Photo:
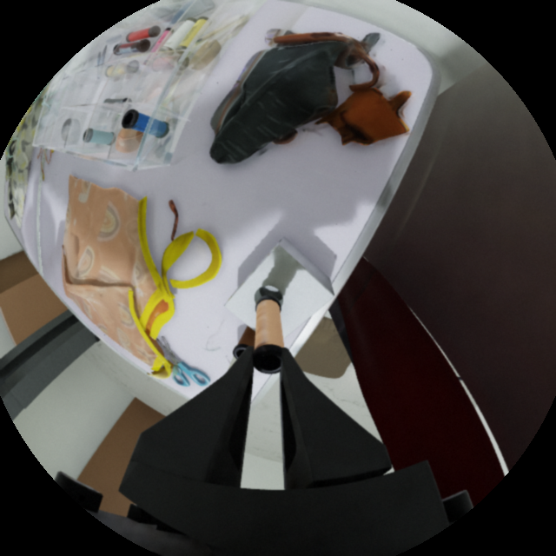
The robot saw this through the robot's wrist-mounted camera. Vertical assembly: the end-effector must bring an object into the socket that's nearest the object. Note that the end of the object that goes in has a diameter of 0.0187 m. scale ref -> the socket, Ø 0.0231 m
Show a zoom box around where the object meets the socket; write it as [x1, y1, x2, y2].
[200, 240, 320, 360]
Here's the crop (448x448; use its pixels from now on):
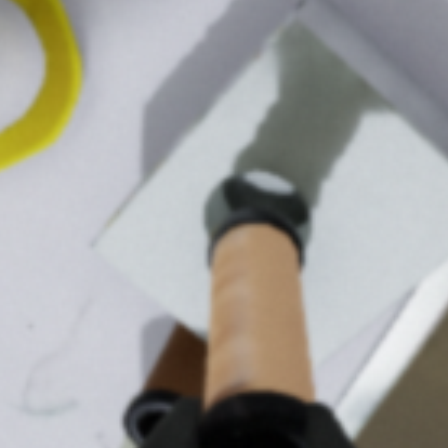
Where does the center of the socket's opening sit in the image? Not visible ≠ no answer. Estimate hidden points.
(257,222)
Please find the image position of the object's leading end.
(255,248)
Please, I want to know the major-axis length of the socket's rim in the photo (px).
110 px
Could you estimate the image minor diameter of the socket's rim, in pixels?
96 px
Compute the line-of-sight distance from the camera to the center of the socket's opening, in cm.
16.3 cm
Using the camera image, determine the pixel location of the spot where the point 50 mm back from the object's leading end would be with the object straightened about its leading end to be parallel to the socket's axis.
(193,413)
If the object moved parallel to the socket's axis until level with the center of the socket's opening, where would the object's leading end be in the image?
(265,221)
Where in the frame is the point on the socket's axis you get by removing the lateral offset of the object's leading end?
(246,248)
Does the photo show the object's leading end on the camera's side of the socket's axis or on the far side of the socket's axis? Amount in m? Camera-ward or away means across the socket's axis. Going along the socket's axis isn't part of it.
camera's side, 0.0009 m
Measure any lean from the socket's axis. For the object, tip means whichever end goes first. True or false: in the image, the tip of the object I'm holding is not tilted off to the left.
False
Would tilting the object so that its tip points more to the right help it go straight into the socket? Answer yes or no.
yes
